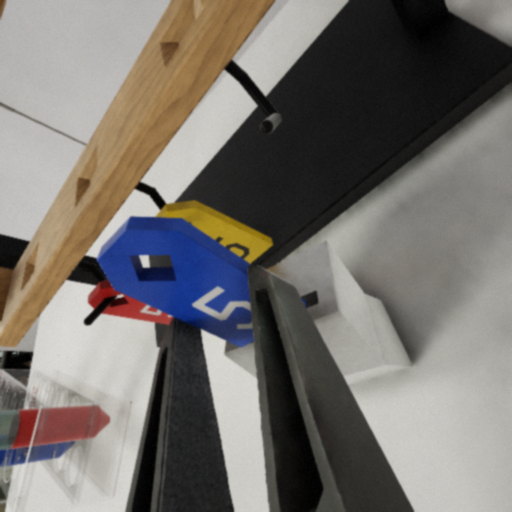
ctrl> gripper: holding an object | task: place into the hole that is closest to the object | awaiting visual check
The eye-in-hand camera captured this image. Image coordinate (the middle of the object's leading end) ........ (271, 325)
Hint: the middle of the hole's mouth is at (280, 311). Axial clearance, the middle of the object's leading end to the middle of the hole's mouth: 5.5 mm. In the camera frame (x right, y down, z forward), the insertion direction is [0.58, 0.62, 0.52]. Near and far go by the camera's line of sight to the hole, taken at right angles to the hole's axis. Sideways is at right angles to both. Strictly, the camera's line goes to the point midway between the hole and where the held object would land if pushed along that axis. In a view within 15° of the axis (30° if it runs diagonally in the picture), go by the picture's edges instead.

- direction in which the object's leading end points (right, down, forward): [0.69, 0.48, 0.54]
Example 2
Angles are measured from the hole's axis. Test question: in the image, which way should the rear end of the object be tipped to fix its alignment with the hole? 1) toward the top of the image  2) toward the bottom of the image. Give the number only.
1
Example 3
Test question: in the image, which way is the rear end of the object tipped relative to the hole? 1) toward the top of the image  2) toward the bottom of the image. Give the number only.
2
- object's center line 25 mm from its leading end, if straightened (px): (225, 283)
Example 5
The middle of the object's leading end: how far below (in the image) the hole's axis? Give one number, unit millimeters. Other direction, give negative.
5.6
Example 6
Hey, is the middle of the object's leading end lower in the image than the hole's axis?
yes
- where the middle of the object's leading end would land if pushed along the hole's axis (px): (280, 333)
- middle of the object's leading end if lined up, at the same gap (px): (272, 303)
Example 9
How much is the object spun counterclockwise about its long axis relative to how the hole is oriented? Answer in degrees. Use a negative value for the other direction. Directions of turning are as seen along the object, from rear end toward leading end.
0.9
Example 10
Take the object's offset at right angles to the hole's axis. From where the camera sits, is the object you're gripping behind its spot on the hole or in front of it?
In front
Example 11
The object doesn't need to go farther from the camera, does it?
Yes, it does.
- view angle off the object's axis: 48.6°
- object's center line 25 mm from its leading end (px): (216, 294)
